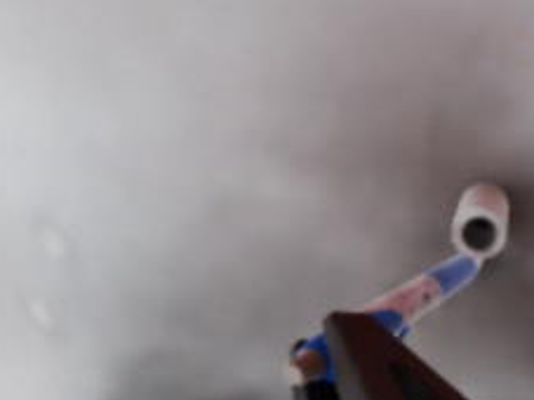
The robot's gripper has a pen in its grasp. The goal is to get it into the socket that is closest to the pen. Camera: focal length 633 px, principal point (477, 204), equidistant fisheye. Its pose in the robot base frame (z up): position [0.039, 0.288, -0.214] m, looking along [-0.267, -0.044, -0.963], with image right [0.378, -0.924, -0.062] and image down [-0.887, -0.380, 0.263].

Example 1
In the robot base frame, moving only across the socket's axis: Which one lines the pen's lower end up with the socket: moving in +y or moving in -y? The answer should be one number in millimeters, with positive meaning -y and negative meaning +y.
-3.2
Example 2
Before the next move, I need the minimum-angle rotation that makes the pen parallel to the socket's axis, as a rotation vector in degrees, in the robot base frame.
[14, -5, 0]
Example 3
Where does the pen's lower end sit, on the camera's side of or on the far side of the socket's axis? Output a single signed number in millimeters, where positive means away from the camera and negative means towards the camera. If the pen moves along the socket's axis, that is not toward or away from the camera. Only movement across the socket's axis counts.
9.1
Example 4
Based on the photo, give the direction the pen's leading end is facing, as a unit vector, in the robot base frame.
[-0.09, -0.24, -0.97]
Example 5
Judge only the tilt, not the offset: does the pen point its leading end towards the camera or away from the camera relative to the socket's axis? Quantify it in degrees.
away, 8°
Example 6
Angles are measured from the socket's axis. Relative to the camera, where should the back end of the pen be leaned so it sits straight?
Away from the camera
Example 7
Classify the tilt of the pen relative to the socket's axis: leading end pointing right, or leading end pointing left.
right
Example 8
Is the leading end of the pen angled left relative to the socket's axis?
no
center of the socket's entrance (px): (479, 234)
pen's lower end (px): (477, 258)
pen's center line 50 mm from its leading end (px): (438, 284)
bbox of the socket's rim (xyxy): [462, 218, 495, 249]
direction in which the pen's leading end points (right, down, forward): [0.25, -0.08, 0.97]
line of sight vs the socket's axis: 18°
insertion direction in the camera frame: [0.06, -0.26, 0.96]
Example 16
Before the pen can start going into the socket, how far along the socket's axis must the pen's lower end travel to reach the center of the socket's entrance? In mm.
Unclear at this size: probably 0 to 21 mm. A closer look would settle it.
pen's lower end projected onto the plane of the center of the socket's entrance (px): (478, 256)
